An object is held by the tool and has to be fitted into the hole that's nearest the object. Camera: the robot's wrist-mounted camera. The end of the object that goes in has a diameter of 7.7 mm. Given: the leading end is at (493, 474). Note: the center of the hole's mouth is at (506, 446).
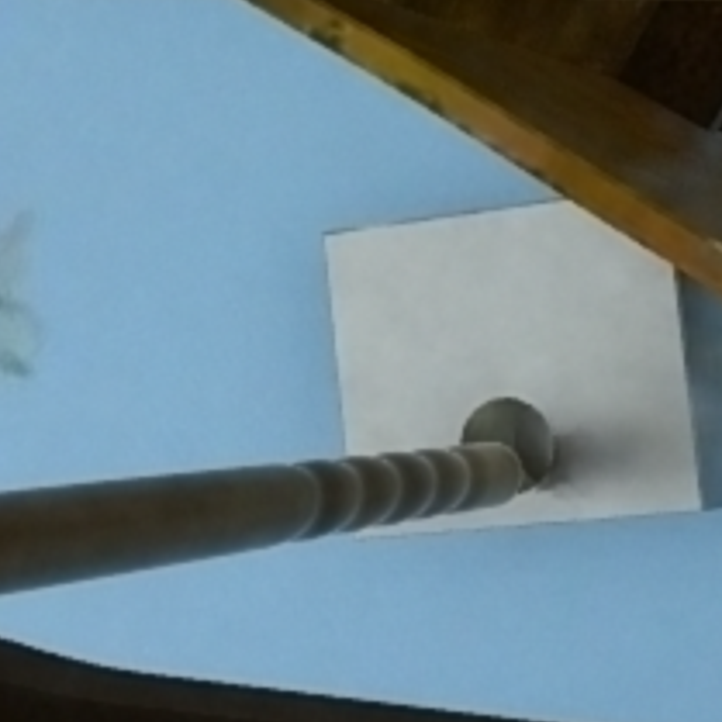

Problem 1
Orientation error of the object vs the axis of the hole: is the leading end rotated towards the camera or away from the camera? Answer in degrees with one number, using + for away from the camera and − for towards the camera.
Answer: 1

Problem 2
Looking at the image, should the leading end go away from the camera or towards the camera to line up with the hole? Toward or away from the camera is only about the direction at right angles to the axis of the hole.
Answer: away

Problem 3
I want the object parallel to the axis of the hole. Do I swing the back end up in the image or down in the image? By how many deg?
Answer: 1° up

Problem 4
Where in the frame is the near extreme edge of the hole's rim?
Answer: (553, 442)

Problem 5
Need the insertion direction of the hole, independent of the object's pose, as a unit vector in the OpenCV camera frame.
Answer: [0.46, 0.05, 0.89]

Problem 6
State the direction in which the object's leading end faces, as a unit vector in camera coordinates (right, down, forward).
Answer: [0.44, 0.04, 0.90]

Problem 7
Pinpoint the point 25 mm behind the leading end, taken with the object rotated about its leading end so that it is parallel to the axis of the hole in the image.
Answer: (417, 481)

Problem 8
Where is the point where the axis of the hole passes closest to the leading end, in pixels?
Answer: (473, 449)

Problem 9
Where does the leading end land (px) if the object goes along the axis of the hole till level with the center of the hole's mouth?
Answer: (526, 470)
